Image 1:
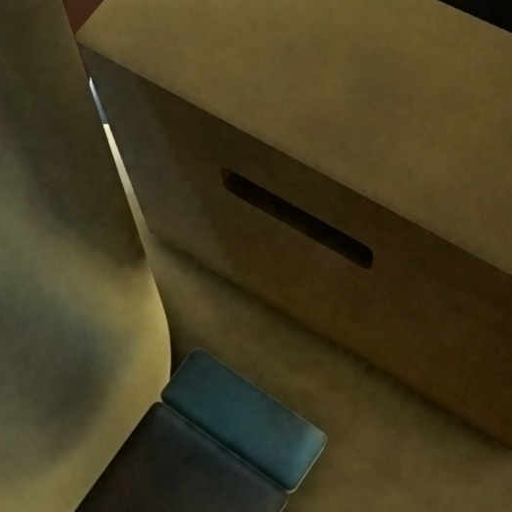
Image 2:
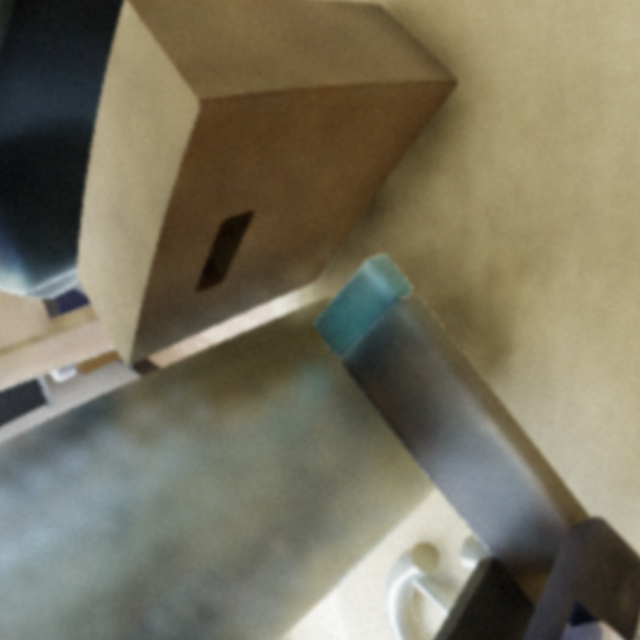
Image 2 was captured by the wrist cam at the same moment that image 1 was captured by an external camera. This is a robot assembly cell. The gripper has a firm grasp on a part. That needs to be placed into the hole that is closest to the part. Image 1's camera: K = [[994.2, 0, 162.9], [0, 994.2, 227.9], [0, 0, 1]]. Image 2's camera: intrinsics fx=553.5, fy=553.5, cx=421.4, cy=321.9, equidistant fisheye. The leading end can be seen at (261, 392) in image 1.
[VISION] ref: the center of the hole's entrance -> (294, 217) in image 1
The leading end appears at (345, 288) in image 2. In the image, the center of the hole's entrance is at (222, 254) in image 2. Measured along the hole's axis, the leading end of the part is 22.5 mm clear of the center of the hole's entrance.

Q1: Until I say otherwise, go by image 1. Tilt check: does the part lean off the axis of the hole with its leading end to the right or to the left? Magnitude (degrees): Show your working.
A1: Leading end at (261, 392)
20 mm back along its center line: (188, 496)
If it were straight, that would be at (190, 497)
The difference has a component of 1.7 px to the left
At about 6.55 px/mm, that's 1.7 / 6.55 = 0.3 mm
Its back end leans asin(0.3 / 20) = 1° that way, so its leading end points to the right
Final answer: Right, 1°

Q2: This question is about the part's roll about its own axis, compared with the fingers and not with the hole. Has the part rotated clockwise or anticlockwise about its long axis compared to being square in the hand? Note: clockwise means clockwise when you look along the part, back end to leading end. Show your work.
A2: Across its leading end, its midline runs from (196, 347) to (329, 439)
Square in the fingers, that would run from (196, 347) to (329, 438)
So it's rolled about 2° clockwise
Final answer: Clockwise

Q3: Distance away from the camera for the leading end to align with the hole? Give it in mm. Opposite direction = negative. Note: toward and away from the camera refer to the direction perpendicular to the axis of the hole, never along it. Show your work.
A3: Image 1: leading end at (261, 392), hole at (294, 217)
Image 2: leading end at (345, 288), hole at (222, 254)
Let g be the gap along the axis, d the offset away from image 1's camera, and s the offset to the right in image 1
s ≈ 11.2 mm
In image 1 it looks 25.9 mm out along the axis: 0.94 g + 0.35 d - 0.01 s = 25.9
In image 2 it looks 18.0 mm across the axis (right is positive): 0.68 d + 0.73 s = 18.0
Solving: g = 22.3 mm, d = 14.4 mm
Final answer: -14.4

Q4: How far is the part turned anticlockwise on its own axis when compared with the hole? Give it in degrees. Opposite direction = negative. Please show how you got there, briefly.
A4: Across its leading end, its midline runs from (196, 347) to (329, 439)
Matched to the hole, that would run from (196, 349) to (329, 437)
So it's rolled about 6° clockwise
Final answer: -6
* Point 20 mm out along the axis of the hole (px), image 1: (221, 321)
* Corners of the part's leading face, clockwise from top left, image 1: (195, 341), (331, 435), (327, 442), (197, 352)
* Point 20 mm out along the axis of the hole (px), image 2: (271, 324)
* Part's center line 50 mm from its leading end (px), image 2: (485, 469)
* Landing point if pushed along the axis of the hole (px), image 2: (289, 214)
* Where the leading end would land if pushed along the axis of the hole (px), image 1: (336, 281)

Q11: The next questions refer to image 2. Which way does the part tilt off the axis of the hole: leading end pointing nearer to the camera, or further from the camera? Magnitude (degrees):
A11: Nearer, 1°
